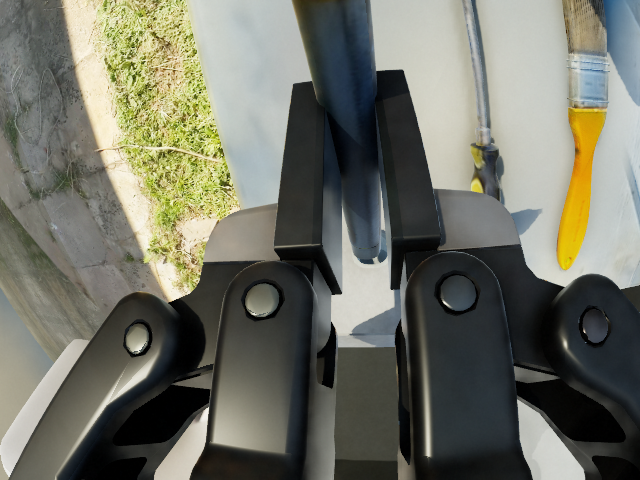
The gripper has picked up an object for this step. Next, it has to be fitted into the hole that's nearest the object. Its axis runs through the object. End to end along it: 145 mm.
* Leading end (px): (366, 247)
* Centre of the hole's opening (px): (371, 249)
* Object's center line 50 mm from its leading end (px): (357, 166)
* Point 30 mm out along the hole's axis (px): (362, 207)
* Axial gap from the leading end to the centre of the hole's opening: 3.3 mm
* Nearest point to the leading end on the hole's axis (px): (371, 245)
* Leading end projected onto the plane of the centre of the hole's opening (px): (367, 250)
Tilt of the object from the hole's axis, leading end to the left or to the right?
Left
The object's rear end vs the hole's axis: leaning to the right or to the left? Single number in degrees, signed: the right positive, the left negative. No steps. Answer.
3
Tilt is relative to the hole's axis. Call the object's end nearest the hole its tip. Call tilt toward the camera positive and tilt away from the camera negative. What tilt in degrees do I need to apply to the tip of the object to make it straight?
+3°
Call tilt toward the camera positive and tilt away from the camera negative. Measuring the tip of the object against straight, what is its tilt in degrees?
-3°
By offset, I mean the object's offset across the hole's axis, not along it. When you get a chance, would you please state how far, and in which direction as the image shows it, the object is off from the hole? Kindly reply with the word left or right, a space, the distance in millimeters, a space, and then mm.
left 1.8 mm
